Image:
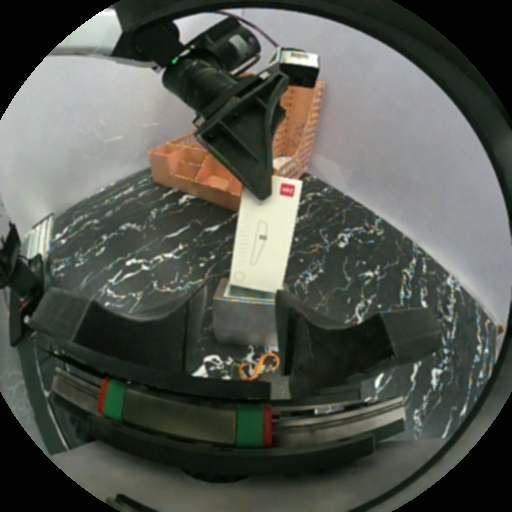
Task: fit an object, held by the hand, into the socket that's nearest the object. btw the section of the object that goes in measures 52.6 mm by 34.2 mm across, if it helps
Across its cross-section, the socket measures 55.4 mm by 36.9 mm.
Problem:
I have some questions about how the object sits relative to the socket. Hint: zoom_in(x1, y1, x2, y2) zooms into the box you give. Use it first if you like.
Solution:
zoom_in(160, 180, 330, 350)
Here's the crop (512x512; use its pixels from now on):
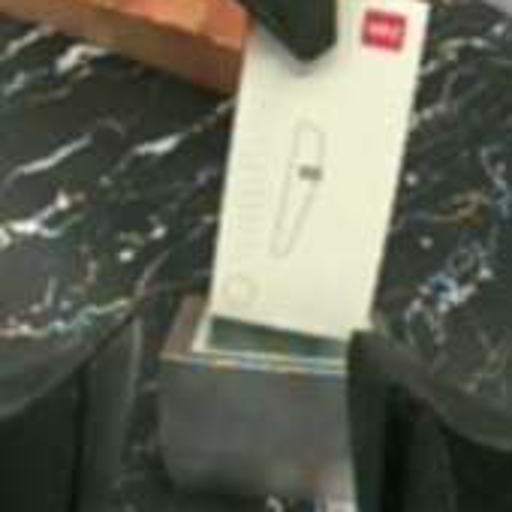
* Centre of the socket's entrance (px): (288, 334)
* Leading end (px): (290, 311)
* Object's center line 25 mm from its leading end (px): (301, 245)
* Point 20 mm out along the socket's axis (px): (294, 280)
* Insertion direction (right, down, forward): [-0.10, 0.97, 0.24]
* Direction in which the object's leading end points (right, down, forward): [-0.16, 0.95, 0.25]
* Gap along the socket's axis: 5.7 mm
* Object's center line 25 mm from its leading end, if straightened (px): (297, 244)
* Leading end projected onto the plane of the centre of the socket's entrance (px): (288, 326)

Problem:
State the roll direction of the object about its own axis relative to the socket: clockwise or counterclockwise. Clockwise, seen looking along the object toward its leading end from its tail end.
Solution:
Clockwise

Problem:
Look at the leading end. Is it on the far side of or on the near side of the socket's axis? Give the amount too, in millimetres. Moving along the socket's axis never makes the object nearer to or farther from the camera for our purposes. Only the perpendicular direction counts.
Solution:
Can't tell exactly from this view: probably between 3.0 mm to the near side and 9.0 mm to the far side. A closer look or another angle would help.

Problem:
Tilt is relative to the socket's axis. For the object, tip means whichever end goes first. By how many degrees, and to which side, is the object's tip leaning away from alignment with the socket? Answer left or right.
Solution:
3 degrees, left
